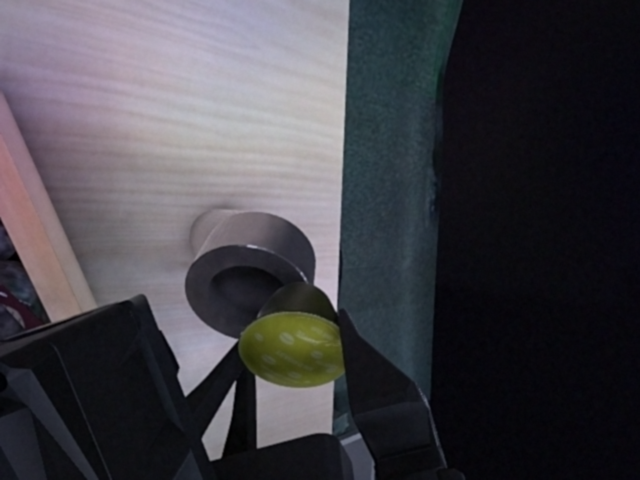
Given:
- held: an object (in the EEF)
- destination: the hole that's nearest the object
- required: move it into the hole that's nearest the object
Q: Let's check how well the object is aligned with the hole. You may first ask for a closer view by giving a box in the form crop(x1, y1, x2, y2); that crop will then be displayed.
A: crop(120, 170, 430, 480)
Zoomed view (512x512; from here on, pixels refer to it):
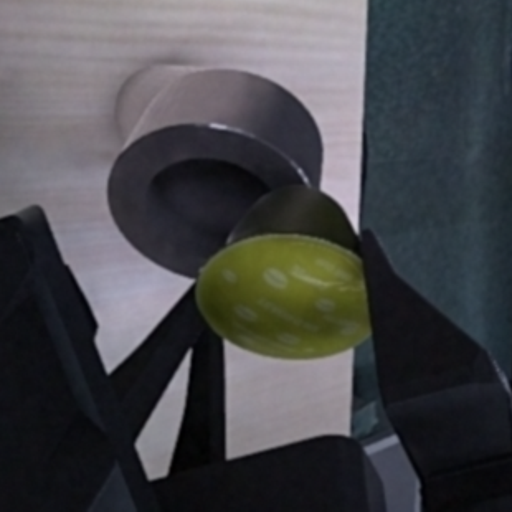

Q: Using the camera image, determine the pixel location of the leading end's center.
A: [299, 216]

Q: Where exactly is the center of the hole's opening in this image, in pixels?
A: [212, 212]

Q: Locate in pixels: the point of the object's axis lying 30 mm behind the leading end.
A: [291, 289]

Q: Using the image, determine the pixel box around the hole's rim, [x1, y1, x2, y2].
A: [144, 157, 279, 260]

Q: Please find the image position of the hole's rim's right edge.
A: [278, 226]

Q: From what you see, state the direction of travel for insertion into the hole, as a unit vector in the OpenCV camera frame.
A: [0.04, -0.53, 0.84]

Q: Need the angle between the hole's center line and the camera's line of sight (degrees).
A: 44 degrees

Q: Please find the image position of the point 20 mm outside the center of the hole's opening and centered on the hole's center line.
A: [198, 257]

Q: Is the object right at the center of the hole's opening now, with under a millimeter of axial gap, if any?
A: yes

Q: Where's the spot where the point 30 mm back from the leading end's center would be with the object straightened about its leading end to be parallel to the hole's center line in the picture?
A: [290, 287]

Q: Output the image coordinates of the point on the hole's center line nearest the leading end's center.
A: [212, 213]

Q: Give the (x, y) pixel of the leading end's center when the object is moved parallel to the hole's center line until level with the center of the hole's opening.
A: [300, 216]
